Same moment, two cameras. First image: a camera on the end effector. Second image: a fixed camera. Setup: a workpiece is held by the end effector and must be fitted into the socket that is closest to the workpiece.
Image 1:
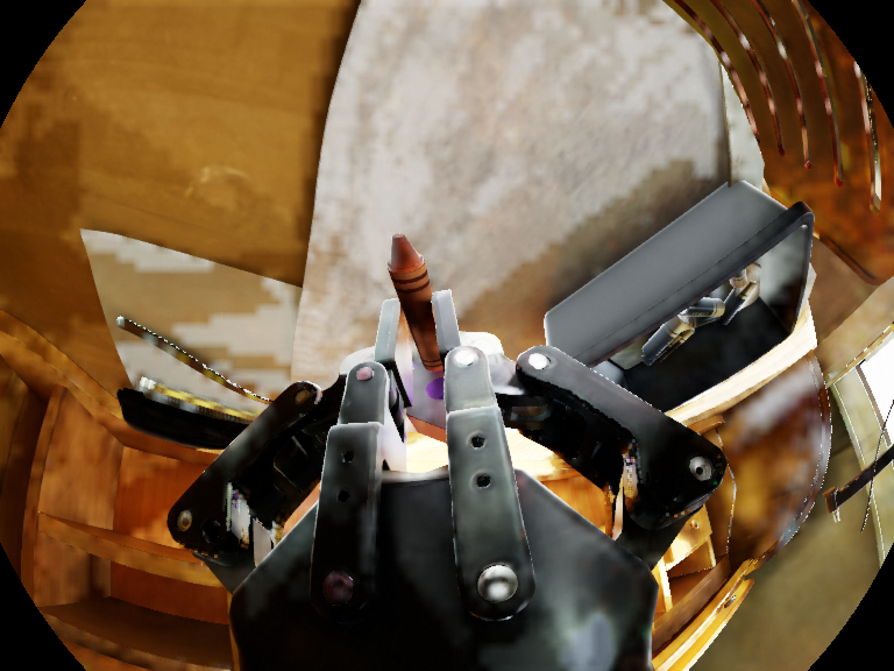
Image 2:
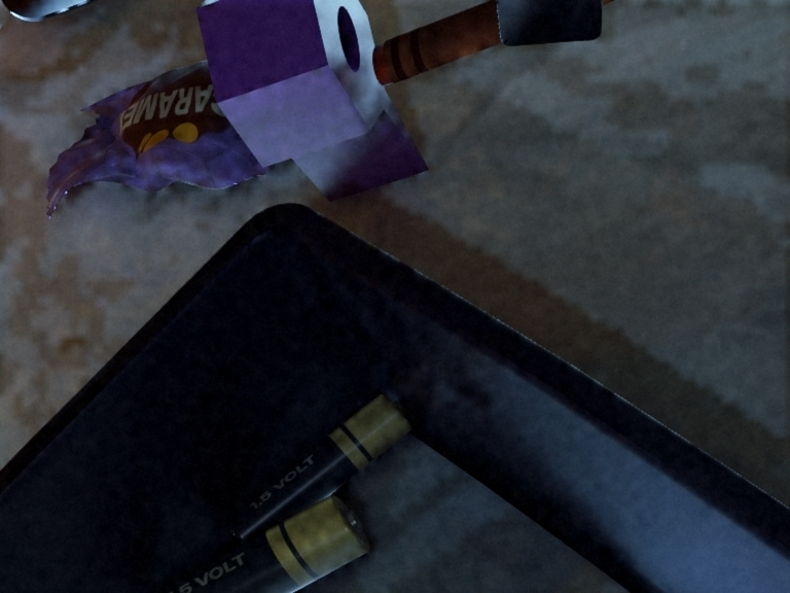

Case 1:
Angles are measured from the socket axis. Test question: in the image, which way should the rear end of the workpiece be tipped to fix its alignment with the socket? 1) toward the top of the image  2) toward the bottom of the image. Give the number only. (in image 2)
2
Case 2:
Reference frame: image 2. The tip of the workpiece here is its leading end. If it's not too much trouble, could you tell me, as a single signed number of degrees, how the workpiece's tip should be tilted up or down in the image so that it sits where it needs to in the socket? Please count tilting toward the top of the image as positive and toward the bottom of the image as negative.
+2°
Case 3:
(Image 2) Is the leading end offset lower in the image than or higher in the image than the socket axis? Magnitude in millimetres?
8.0 mm lower
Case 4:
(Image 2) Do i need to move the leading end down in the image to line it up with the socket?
No
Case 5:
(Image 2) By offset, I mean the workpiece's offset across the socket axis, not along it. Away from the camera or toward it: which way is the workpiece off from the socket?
away
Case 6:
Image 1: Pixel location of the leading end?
(436, 365)
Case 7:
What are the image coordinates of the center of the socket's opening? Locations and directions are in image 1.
(443, 388)
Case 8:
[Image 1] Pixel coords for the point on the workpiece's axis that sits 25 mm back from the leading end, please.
(428, 339)
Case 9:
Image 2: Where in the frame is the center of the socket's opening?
(348, 38)
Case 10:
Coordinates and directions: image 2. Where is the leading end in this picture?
(378, 66)
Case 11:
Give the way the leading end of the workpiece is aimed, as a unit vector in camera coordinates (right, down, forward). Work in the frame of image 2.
[-0.89, 0.30, 0.35]
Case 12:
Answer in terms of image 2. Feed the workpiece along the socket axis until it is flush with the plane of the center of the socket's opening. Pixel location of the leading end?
(371, 69)
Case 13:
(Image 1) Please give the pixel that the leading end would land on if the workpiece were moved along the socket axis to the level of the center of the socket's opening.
(436, 367)
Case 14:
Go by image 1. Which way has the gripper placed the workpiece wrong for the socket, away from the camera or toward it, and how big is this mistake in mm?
Away from the camera, 12.3 mm.
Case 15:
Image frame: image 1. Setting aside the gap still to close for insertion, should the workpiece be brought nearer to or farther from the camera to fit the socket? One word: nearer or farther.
nearer
